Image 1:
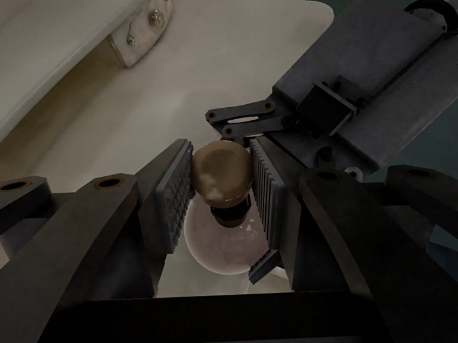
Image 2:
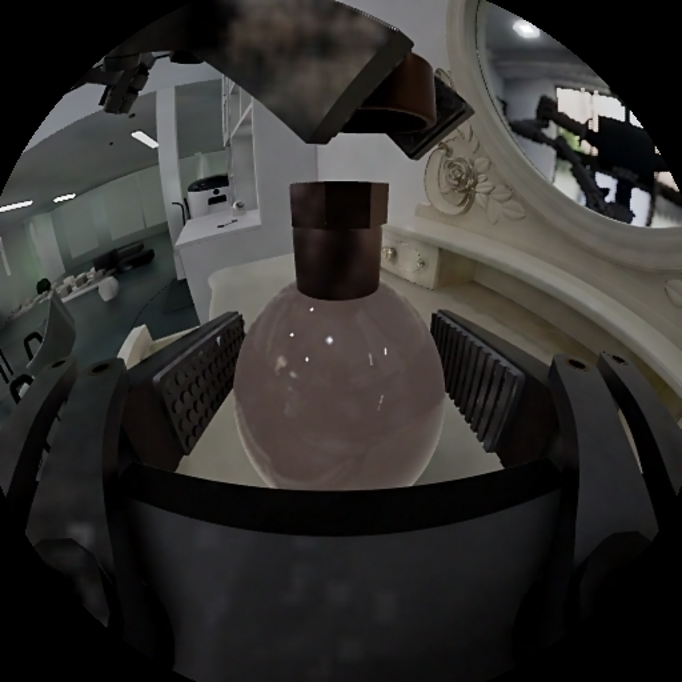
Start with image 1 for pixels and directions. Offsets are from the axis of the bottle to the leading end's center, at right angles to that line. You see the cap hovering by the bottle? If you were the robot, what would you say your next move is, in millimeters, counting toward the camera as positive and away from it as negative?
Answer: +6.8 mm

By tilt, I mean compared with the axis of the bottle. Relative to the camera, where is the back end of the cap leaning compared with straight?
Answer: Toward the camera

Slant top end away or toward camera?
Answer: away

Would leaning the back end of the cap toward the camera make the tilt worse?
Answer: Yes

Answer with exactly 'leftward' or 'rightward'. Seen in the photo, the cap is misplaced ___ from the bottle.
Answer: leftward

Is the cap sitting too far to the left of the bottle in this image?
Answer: Yes

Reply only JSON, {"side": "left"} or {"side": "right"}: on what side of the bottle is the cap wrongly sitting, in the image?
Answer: {"side": "left"}
